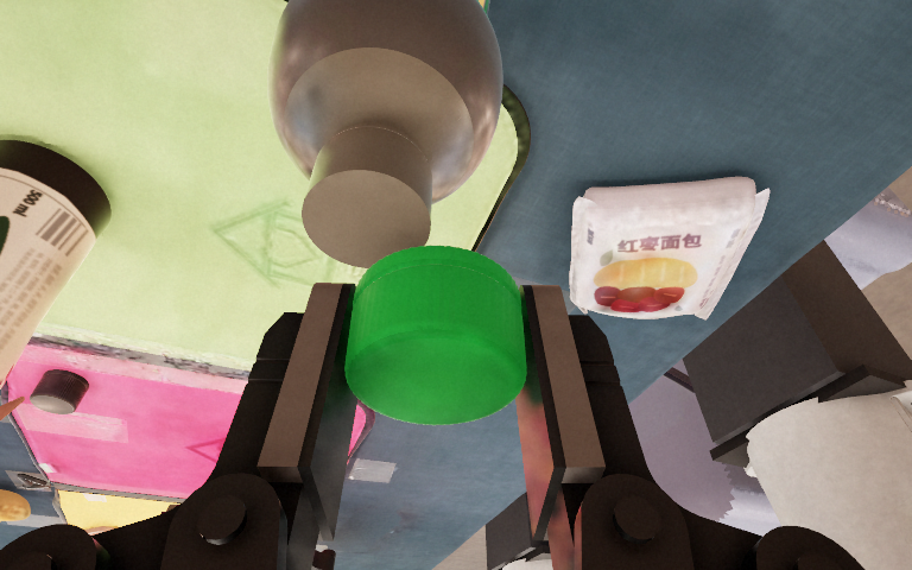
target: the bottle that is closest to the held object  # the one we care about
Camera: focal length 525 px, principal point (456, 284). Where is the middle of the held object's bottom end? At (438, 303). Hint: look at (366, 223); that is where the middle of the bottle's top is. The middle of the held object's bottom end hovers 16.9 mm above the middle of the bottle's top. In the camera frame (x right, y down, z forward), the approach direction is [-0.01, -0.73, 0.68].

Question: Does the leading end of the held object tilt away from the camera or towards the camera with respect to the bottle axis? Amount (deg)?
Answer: 0°
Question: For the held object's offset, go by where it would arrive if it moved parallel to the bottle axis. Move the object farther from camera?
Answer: No
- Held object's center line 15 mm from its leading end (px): (436, 372)
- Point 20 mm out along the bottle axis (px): (354, 298)
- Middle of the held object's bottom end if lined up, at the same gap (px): (356, 285)
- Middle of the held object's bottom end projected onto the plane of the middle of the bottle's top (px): (439, 241)
